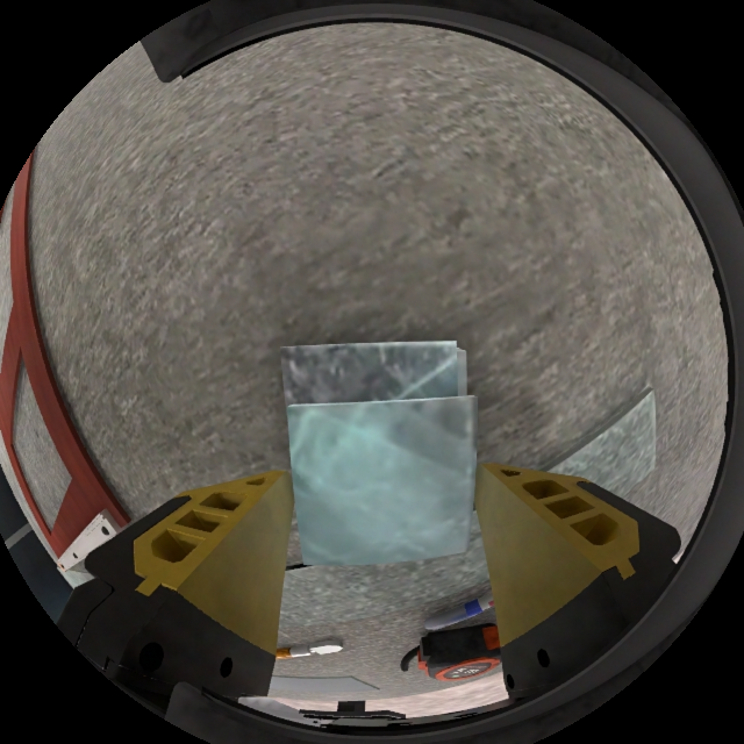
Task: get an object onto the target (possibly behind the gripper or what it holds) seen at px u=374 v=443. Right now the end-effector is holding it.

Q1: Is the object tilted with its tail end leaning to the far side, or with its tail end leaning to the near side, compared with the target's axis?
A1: Near side

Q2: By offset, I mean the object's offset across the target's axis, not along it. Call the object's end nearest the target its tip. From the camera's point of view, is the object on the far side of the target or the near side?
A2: The far side

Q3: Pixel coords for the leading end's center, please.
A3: (383, 488)

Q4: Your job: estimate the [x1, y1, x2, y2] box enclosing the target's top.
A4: [278, 339, 463, 517]

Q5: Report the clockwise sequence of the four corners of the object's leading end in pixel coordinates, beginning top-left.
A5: (289, 402), (472, 395), (464, 550), (306, 555)

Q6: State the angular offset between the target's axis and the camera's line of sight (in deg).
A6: 24.7 deg

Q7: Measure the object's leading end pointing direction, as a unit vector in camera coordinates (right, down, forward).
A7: [0.02, 0.00, 1.00]

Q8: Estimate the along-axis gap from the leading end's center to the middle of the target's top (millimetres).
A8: 8.3 mm

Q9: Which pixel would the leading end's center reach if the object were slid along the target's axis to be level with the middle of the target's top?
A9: (383, 477)
